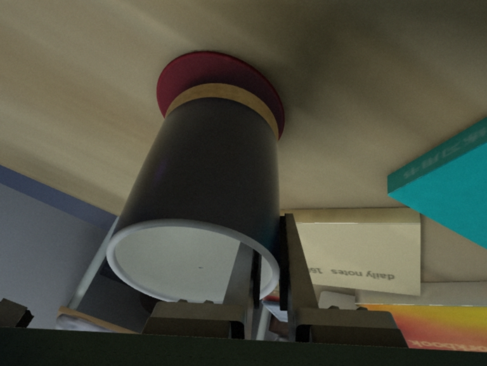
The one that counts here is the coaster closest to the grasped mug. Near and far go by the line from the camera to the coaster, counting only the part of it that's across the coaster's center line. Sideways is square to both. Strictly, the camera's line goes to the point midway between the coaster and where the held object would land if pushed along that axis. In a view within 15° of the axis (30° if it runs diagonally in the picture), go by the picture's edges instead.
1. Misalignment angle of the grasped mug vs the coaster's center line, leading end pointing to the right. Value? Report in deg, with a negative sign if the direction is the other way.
-7
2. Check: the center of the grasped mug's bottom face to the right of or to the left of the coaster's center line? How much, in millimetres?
right, 7.0 mm
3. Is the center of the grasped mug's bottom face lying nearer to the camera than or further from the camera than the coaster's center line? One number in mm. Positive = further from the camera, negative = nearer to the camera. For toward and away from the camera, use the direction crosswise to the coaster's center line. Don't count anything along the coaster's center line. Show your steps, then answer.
Leading end at (221, 135), coaster at (218, 115)
Gap along the axis ≈ 11.9 mm
Pushed straight on, it lands at (226, 123)
Its miss has a component of 4.1 px further from the camera
Scale that way ≈ 1.03 px/mm
Offset = 4.1 / 1.03 = 4.0 mm
Answer: 4.0
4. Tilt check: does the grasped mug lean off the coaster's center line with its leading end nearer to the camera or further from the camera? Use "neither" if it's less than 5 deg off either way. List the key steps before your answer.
Leading end at (221, 135)
50 mm back along its center line: (210, 189)
If it were straight, that would be at (196, 194)
The difference has a component of 8.0 px nearer to the camera
At about 0.9 px/mm, that's 8.0 / 0.9 = 8.9 mm
Its rear end leans asin(8.9 / 50) = 10° that way, so its leading end points further from the camera
Answer: further
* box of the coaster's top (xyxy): [156, 53, 284, 160]
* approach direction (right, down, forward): [0.25, -0.78, 0.58]
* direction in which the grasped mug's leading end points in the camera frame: [0.08, -0.72, 0.69]
